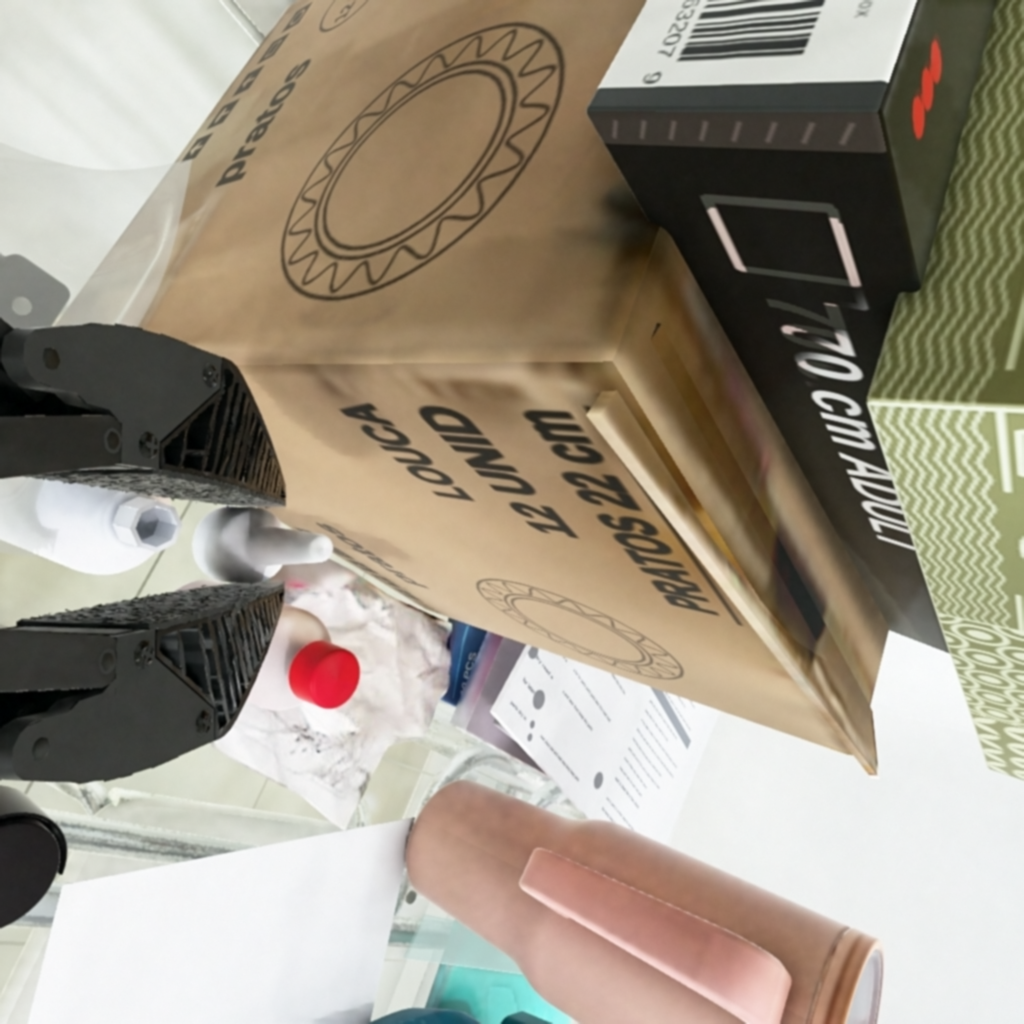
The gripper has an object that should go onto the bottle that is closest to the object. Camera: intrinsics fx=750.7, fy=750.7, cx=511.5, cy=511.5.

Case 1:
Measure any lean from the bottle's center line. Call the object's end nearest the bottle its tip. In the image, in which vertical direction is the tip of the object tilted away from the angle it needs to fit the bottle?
Down
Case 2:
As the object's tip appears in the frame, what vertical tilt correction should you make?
Tip tilted up
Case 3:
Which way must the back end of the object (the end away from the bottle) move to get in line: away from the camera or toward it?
Away from the camera
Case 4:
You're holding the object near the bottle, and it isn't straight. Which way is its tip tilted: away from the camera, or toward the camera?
away
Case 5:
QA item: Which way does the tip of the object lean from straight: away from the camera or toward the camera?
The tip leans 3.8° away from the camera.
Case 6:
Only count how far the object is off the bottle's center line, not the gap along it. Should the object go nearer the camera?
Yes
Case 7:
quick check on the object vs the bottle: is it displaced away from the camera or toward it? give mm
away from the camera, 2.2 mm
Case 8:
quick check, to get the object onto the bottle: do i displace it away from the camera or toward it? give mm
toward the camera, 2.2 mm
